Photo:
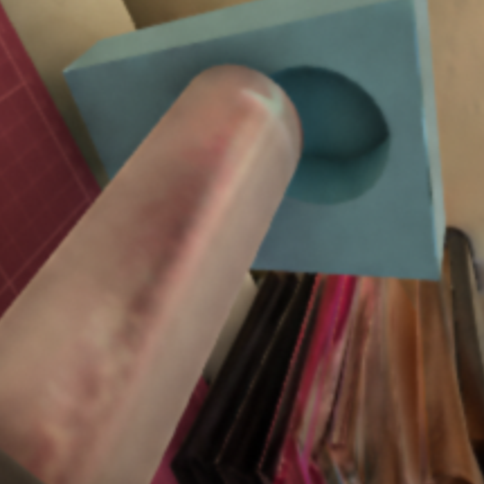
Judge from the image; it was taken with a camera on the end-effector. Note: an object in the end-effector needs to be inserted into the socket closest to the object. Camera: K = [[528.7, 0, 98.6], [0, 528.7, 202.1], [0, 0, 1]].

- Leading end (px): (239, 129)
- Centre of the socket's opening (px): (310, 140)
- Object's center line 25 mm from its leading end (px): (211, 175)
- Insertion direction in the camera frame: [0.48, -0.60, 0.64]
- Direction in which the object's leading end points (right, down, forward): [0.49, -0.60, 0.63]
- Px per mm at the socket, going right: 3.5
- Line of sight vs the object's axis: 36 degrees
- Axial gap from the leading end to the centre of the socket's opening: 2.1 mm
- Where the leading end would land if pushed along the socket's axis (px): (241, 126)
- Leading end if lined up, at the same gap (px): (309, 144)
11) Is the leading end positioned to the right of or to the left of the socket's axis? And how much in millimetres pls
20.3 mm left
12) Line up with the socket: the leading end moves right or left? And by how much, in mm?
20.3 mm right
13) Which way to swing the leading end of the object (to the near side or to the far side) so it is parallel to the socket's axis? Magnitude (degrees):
1 degree to the far side
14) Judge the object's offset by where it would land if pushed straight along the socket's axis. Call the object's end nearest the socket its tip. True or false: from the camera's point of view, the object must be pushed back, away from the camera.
False
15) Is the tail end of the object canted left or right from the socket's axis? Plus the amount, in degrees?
1 degree left
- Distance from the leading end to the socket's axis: 21.0 mm
